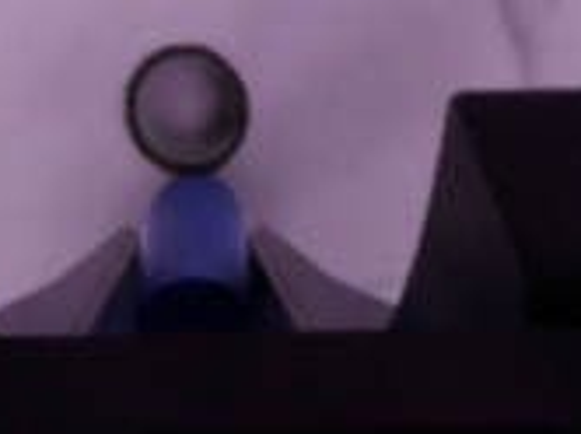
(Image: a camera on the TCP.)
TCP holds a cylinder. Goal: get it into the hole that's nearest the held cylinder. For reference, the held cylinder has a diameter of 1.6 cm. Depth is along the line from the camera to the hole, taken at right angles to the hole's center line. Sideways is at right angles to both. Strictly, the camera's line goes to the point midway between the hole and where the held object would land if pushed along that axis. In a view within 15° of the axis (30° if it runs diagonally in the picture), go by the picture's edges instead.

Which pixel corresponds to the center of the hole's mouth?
(186, 109)
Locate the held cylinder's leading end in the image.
(195, 224)
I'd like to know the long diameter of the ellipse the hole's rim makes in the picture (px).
110
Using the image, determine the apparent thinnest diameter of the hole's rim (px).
101
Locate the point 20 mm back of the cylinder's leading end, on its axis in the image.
(195, 267)
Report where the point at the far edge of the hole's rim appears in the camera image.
(166, 159)
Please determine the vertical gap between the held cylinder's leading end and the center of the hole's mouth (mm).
4.8
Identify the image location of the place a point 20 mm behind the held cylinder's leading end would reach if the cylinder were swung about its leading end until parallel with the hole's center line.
(178, 275)
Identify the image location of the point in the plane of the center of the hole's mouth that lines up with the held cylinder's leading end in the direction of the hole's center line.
(198, 214)
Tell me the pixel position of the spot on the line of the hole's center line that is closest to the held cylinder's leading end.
(183, 117)
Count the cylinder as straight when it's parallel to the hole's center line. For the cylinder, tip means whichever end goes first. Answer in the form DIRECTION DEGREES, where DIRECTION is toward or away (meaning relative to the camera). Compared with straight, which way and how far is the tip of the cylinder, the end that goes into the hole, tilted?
away 6.0
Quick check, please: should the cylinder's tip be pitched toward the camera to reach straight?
Yes
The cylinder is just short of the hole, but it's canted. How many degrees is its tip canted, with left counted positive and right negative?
+5.5°
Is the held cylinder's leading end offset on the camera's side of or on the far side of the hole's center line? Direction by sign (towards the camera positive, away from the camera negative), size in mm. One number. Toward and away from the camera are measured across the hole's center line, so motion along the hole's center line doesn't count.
-14.4
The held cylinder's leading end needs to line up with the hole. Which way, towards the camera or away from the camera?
towards
